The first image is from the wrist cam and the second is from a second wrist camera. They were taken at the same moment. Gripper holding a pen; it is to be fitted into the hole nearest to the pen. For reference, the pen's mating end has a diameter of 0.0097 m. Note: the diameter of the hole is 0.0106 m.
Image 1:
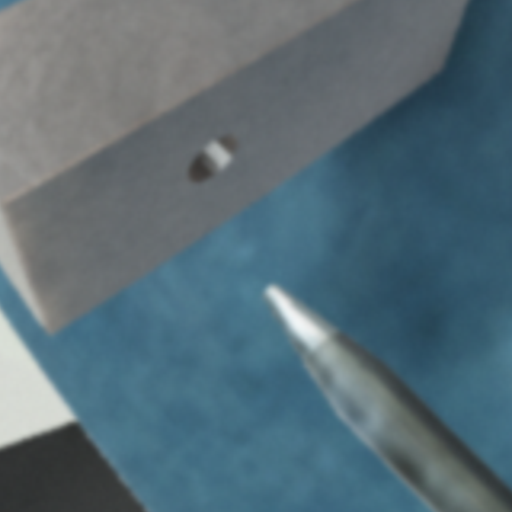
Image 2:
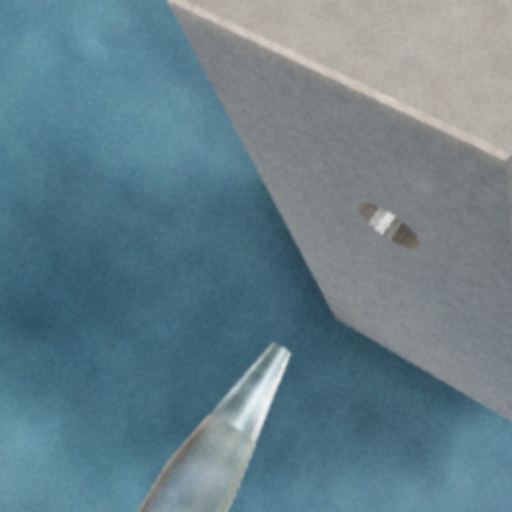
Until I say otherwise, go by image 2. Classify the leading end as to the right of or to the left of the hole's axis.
Left
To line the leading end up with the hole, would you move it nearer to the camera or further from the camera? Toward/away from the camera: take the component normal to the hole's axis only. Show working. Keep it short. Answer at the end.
Image 2: leading end at [281, 348], hole at [389, 226]
Image 1: leading end at [269, 290], hole at [213, 159]
Let g be the gap along the axis, d the offset away from image 2's camera, and s the offset to the right in image 2
s ≈ -2.4 mm
In image 2 it looks 21.0 mm out along the axis: 0.96 g + 0.29 d = 21.0
In image 1 it looks -7.5 mm across the axis (right is positive): 0.69 d + 0.73 s = -7.5
Solving: g = 24.4 mm, d = -8.3 mm
Final answer: Further
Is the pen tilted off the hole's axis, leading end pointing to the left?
Yes
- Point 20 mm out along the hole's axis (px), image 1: [291, 242]
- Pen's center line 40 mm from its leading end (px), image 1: [455, 483]
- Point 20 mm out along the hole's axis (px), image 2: [309, 339]
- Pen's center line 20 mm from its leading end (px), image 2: [201, 479]
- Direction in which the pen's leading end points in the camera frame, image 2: [0.51, -0.84, 0.19]
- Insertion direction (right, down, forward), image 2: [0.58, -0.81, 0.12]
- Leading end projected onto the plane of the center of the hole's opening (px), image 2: [386, 201]
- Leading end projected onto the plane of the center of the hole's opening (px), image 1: [171, 182]
